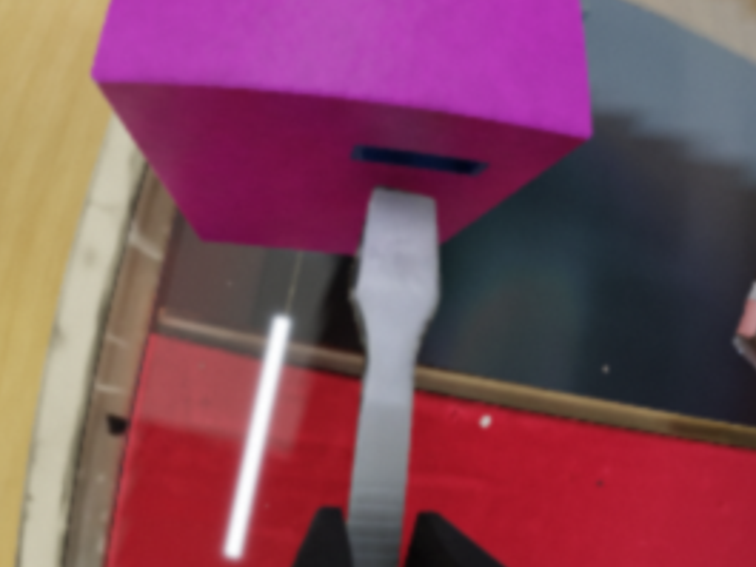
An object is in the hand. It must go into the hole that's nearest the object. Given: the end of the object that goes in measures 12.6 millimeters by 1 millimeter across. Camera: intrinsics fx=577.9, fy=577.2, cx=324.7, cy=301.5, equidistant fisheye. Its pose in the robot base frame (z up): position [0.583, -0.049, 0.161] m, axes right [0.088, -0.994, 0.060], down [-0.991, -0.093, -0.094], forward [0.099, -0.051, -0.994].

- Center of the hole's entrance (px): (419, 160)
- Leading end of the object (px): (403, 187)
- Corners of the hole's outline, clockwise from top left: (364, 146), (481, 162), (469, 174), (359, 159)
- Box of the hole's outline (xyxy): [359, 146, 481, 174]
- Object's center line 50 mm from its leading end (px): (377, 511)
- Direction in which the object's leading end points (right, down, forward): [0.09, -0.99, 0.11]
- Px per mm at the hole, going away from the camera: 2.3
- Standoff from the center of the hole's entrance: 2 mm
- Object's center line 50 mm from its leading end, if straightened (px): (377, 510)
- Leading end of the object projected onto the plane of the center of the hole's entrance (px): (404, 173)

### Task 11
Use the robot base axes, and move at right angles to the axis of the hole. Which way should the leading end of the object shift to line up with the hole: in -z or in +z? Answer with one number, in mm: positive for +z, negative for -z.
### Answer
+7

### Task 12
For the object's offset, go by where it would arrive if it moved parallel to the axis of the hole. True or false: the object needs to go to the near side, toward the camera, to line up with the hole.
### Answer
True

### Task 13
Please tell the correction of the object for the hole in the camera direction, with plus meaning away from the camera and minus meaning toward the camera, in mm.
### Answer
-6 mm

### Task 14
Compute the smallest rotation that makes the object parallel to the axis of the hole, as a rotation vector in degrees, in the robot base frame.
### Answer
[0, -1, 0]

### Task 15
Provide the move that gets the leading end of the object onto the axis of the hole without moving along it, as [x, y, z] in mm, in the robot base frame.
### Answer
[0.0, -1.0, 6.8]

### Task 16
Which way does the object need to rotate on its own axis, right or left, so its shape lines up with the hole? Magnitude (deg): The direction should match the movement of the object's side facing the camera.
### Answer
Right, 2°

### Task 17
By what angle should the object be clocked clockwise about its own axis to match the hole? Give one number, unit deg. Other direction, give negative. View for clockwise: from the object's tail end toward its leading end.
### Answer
+2
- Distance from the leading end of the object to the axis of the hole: 7 mm
